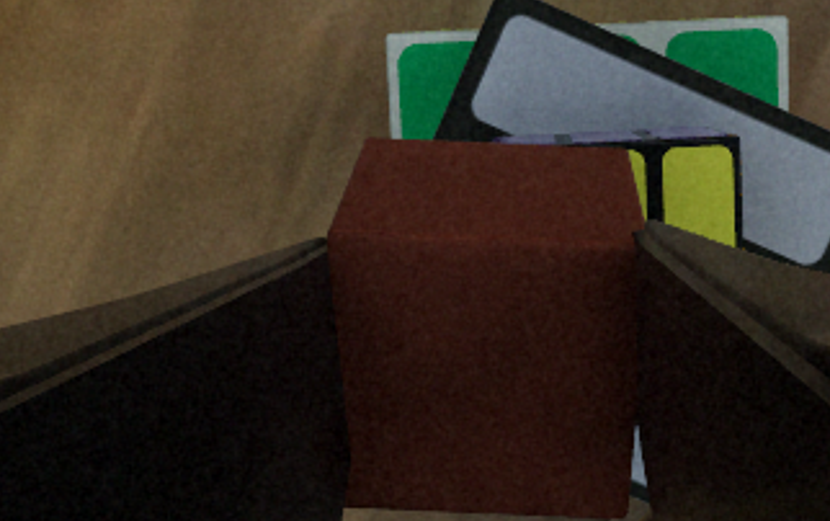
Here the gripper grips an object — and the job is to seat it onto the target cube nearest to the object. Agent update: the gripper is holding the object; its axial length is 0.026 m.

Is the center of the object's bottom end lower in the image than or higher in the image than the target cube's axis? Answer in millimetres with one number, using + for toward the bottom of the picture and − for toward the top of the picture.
-3

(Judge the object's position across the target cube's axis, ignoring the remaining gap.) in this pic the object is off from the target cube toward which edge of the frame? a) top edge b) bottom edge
a

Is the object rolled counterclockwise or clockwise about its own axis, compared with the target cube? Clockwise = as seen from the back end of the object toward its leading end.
clockwise

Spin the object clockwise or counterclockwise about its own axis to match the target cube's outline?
counterclockwise

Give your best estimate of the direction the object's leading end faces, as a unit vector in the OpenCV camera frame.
[0.01, -0.37, 0.93]

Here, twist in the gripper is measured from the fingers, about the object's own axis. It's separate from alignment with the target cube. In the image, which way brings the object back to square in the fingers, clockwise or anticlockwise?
anticlockwise

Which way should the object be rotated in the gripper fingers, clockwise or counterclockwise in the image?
Counterclockwise

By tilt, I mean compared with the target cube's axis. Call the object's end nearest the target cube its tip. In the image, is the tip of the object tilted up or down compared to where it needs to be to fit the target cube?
up

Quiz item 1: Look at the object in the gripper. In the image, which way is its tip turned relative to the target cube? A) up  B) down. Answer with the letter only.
A

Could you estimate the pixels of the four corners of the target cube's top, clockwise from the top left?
(476, 148), (741, 134), (749, 394), (491, 406)

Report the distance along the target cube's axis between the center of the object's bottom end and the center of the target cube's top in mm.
Unclear from nearly end-on: about 10 to 25 mm. A side view would help.

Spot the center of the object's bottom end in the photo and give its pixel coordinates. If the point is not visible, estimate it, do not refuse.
(492, 263)

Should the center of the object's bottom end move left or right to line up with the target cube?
right

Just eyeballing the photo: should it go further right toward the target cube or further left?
It should go further right.

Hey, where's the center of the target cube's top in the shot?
(614, 272)

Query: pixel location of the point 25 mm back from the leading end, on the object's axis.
(483, 380)

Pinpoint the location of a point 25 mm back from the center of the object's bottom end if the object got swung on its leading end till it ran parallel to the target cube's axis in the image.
(480, 307)

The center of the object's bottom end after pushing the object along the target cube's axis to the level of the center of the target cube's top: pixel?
(496, 247)

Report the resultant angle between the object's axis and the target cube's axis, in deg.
14 deg
